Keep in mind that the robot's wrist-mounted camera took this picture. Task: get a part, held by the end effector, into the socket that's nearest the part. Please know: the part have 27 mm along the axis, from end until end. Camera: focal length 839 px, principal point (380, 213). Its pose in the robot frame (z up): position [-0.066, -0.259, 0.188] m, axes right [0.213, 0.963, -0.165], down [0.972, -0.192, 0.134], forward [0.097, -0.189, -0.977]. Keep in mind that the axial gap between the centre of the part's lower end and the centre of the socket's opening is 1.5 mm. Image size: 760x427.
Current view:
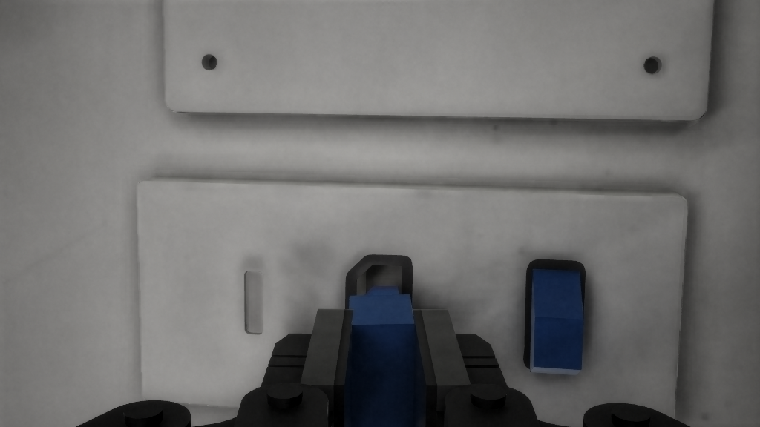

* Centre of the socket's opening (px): (378, 307)
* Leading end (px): (380, 326)
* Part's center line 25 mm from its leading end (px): (381, 373)
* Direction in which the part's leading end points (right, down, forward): [-0.01, -0.22, 0.98]
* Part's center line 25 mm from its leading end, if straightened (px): (357, 362)
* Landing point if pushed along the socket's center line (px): (381, 324)
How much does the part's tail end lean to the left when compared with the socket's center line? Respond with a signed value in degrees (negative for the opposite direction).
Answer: -10
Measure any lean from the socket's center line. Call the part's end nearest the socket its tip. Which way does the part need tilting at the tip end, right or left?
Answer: Right
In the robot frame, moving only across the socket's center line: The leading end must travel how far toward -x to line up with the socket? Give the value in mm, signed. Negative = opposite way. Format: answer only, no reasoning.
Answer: +3.7
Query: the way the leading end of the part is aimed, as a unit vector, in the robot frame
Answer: [-0.12, -0.16, -0.98]
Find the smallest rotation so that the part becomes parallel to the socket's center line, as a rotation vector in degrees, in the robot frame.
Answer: [9, -7, 0]
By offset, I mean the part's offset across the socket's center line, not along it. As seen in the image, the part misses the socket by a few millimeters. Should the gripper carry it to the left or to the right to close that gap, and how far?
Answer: To the left, 0.6 mm
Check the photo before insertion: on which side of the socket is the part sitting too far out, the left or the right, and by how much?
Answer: The right, 0.6 mm
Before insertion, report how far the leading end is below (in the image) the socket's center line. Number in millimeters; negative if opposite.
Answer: +3.6
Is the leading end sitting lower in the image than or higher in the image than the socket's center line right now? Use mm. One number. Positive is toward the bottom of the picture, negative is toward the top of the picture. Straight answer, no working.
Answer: +3.6
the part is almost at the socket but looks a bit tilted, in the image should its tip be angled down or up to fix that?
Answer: its tip should be angled down.
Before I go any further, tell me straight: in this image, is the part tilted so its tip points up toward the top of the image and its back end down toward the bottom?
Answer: Yes
